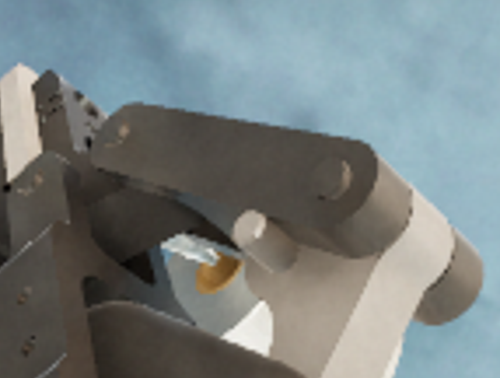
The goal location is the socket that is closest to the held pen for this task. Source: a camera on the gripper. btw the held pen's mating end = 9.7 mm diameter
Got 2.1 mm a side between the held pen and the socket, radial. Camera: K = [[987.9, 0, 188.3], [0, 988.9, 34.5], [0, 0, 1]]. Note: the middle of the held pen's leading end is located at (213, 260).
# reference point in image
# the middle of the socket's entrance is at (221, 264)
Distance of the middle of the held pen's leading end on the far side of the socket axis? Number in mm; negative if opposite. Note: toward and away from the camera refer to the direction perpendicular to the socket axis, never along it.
0.0
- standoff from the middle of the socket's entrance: 2.4 mm
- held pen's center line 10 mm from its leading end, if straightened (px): (186, 237)
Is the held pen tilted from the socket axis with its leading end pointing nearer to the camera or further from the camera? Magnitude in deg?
11.5° further
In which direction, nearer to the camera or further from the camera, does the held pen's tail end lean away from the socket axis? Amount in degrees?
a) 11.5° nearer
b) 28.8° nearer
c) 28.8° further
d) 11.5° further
a
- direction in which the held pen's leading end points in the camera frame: [0.62, 0.55, 0.56]
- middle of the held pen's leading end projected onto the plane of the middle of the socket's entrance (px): (220, 265)
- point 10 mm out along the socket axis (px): (194, 242)
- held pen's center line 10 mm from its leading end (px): (188, 242)
